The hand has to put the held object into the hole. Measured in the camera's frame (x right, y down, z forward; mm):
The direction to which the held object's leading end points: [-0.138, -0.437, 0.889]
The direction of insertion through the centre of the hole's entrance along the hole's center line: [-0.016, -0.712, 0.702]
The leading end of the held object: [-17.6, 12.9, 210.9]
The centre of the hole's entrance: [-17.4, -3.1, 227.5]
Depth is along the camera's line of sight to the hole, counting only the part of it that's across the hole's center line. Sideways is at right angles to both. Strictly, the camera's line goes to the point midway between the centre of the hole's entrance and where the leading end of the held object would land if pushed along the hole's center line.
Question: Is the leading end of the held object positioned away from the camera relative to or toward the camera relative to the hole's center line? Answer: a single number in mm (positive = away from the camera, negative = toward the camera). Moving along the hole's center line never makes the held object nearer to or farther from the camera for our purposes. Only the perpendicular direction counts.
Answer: -0.5
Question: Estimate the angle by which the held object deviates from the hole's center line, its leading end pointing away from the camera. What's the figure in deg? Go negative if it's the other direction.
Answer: 20
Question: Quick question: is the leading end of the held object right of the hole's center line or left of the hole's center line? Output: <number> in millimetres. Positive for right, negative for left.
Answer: -0.6
